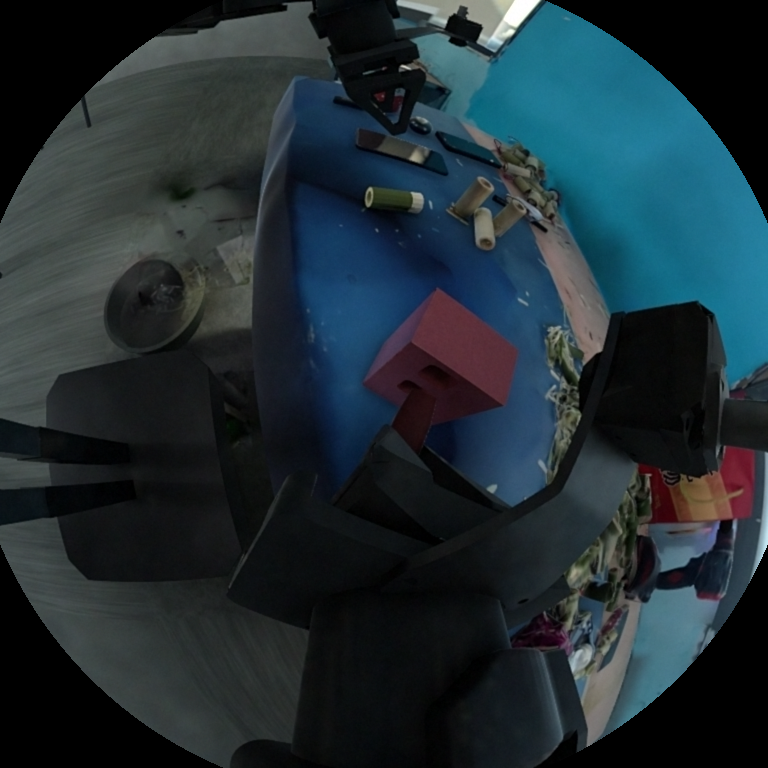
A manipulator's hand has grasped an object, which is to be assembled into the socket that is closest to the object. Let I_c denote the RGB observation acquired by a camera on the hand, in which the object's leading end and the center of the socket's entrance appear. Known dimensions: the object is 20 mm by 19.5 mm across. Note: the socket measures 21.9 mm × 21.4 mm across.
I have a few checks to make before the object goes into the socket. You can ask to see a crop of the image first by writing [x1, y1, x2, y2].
[390, 320, 500, 430]
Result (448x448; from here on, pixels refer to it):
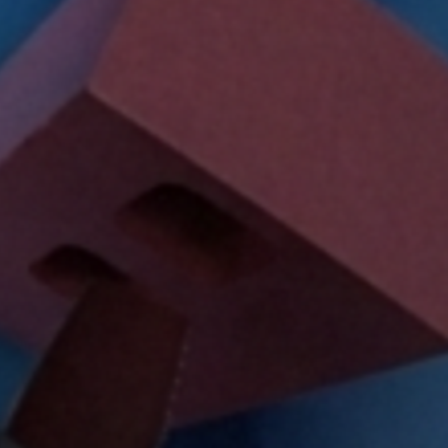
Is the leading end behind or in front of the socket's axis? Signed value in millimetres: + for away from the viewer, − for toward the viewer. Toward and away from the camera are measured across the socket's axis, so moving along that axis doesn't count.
1
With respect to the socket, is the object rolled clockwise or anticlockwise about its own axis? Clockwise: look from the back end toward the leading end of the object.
Anticlockwise
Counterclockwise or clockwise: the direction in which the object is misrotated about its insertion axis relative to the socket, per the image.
counterclockwise
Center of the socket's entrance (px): [194, 236]
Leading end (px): [130, 314]
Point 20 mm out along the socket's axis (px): [146, 352]
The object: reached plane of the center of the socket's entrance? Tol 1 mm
No
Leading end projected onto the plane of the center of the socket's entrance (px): [166, 230]
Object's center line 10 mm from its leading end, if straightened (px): [104, 374]
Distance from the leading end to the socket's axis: 4 mm
